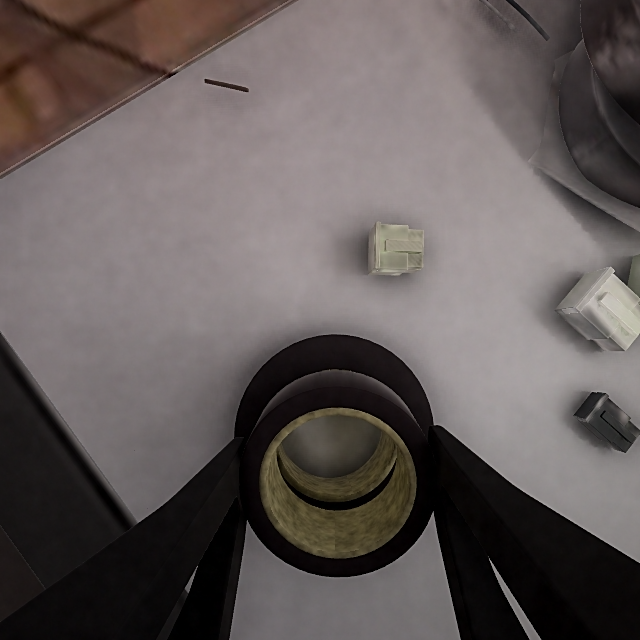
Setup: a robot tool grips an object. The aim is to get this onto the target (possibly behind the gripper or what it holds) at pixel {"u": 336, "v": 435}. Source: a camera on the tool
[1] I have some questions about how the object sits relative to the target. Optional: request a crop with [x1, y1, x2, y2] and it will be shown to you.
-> [160, 270, 520, 630]
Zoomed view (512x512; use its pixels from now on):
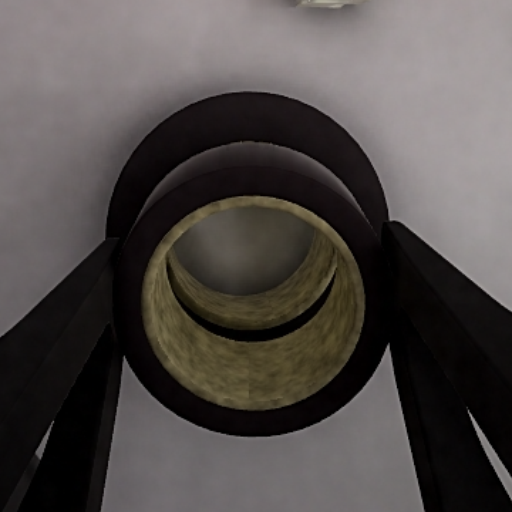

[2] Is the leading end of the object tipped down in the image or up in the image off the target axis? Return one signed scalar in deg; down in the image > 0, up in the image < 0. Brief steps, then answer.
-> Leading end at (250, 259)
10 mm back along its center line: (251, 281)
If it were straight, that would be at (256, 272)
The difference has a component of 9.4 px down in the image
At about 5.58 px/mm, that's 9.4 / 5.58 = 1.7 mm
Its tail end leans asin(1.7 / 10) = 10° that way, so its leading end points up in the image
=> -10

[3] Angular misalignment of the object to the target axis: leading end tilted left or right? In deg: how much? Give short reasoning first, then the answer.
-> Leading end at (250, 259)
10 mm back along its center line: (251, 281)
If it were straight, that would be at (256, 272)
The difference has a component of 4.9 px left
At about 5.43 px/mm, that's 4.9 / 5.43 = 0.9 mm
Its tail end leans asin(0.9 / 10) = 5° that way, so its leading end points right
=> 5 deg right

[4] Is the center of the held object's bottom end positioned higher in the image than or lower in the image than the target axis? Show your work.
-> Leading end at (250, 259), target at (250, 235)
Gap along the axis ≈ 7.8 mm
Pushed straight on, it lands at (247, 250)
Its miss has a component of 15.5 px down in the image
Scale that way ≈ 4.79 px/mm
Offset = 15.5 / 4.79 = 3.2 mm
=> lower

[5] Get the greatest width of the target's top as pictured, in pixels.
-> 294

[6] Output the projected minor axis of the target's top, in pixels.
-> 285

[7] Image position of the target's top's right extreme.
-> (392, 233)

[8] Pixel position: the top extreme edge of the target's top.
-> (249, 90)

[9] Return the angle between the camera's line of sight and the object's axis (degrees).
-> 23

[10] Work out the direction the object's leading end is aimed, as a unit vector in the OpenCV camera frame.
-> [0.03, -0.10, 0.99]

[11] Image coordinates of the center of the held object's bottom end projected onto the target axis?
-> (254, 243)
